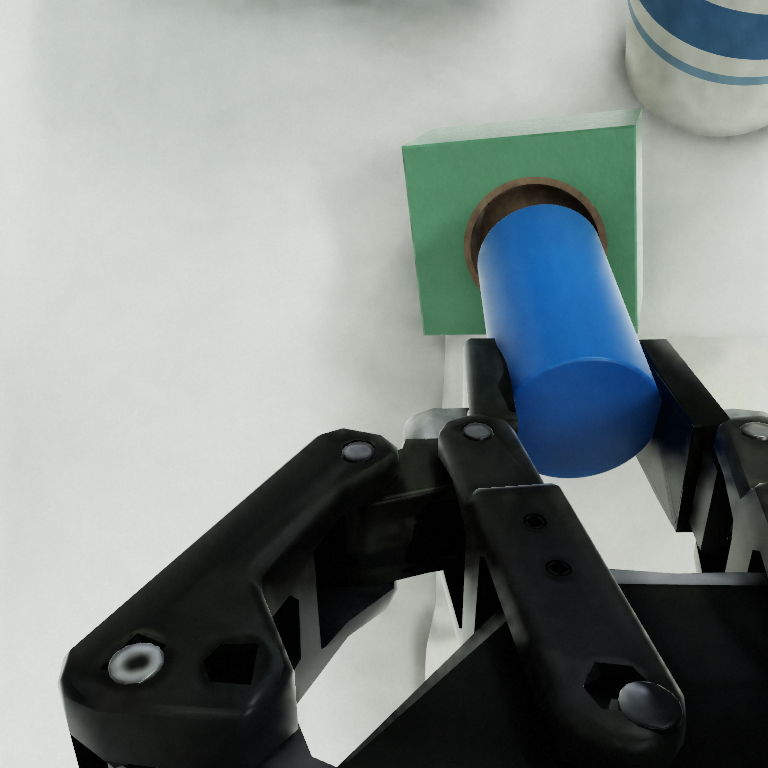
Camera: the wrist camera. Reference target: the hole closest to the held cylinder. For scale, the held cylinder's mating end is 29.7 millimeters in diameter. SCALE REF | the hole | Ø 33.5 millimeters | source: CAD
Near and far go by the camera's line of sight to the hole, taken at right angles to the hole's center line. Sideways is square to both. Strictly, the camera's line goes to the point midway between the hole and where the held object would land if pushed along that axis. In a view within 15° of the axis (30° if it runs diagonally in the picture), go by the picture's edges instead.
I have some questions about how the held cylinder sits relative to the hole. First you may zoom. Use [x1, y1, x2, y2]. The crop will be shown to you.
[330, 50, 740, 460]
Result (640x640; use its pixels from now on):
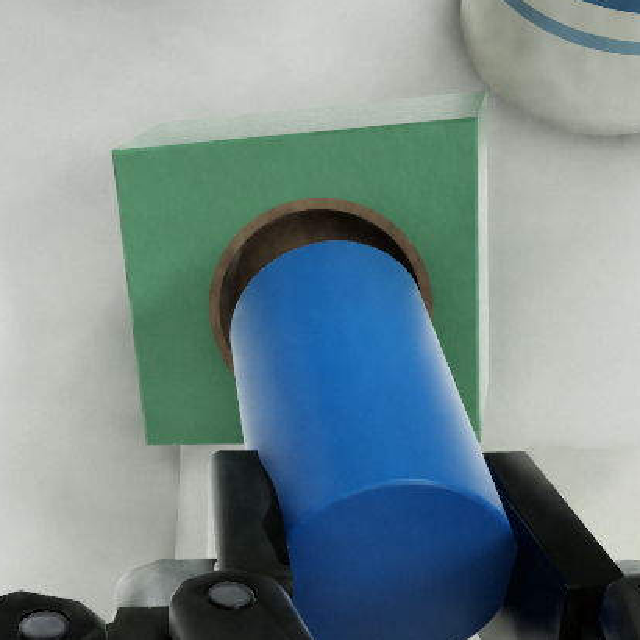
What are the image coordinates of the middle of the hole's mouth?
(317, 310)
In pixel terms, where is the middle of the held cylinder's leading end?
(325, 327)
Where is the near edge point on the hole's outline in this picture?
(367, 220)
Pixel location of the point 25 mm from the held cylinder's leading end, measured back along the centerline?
(349, 415)
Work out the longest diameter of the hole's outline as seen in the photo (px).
202
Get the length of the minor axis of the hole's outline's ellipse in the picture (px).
195
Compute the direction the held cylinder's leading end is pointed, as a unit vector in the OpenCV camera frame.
[0.02, -0.62, 0.79]
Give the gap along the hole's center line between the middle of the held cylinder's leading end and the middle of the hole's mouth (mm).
14.4
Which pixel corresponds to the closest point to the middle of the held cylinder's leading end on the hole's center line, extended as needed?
(303, 334)
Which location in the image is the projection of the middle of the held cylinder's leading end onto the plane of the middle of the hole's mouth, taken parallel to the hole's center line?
(338, 302)
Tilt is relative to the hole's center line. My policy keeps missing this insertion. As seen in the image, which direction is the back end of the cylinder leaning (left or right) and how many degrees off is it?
Right, 21 degrees
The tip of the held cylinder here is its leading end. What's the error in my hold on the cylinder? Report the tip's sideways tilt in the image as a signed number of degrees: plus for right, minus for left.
-21°
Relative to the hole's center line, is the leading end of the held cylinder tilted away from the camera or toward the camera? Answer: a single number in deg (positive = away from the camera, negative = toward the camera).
-5
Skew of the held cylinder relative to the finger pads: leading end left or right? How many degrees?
0 degrees
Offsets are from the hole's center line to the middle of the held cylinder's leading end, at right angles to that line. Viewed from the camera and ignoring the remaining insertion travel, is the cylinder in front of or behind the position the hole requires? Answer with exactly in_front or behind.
in_front
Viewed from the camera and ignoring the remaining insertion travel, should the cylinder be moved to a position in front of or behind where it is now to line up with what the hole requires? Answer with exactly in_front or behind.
behind
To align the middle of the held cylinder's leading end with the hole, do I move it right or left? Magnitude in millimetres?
2.5 mm left
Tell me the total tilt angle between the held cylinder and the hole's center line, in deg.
21
